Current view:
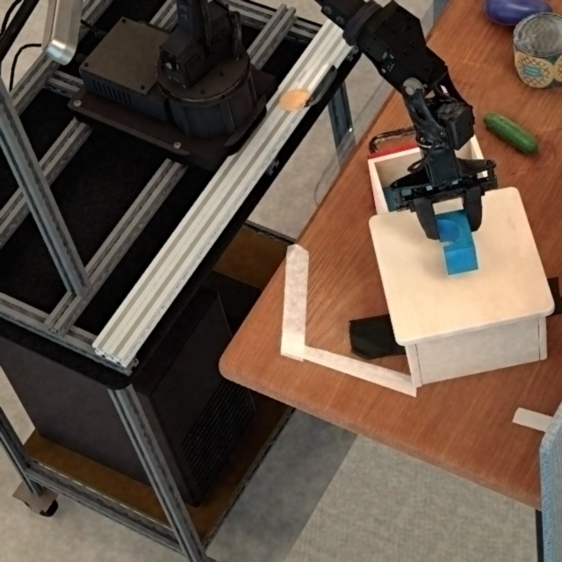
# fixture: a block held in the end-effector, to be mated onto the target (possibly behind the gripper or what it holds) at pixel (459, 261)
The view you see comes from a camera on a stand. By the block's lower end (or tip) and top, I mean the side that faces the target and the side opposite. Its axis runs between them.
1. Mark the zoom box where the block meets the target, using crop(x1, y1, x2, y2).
crop(242, 110, 562, 430)
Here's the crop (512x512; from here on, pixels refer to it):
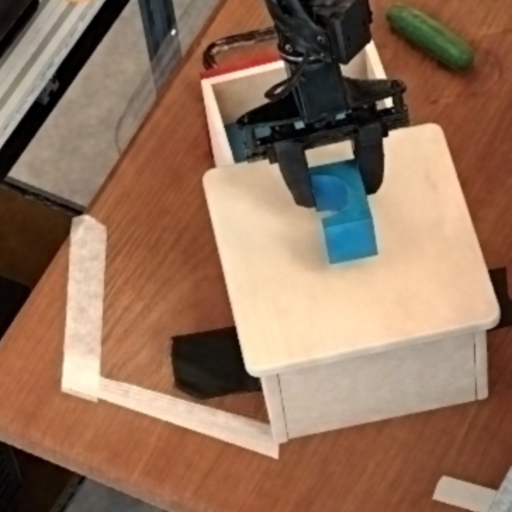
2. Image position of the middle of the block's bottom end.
[345, 229]
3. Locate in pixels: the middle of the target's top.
[347, 241]
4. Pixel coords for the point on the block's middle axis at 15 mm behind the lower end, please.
[342, 209]
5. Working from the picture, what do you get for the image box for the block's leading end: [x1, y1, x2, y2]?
[314, 193, 378, 265]
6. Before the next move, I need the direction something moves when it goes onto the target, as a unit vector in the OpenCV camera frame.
[0.15, 0.56, 0.82]
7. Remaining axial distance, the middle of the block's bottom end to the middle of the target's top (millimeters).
15.1 mm
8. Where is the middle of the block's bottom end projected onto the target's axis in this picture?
[345, 227]
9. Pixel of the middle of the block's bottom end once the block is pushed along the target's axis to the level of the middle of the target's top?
[347, 243]
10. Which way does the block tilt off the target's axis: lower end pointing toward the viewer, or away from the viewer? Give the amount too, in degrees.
15 degrees toward
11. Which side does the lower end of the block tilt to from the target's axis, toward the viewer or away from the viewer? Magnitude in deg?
15 degrees toward
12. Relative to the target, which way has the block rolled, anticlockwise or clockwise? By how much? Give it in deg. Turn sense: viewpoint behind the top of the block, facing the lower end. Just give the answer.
1 degree clockwise
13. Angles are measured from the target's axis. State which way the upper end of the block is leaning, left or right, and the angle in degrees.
Left, 2 degrees
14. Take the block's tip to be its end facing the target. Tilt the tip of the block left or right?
Left
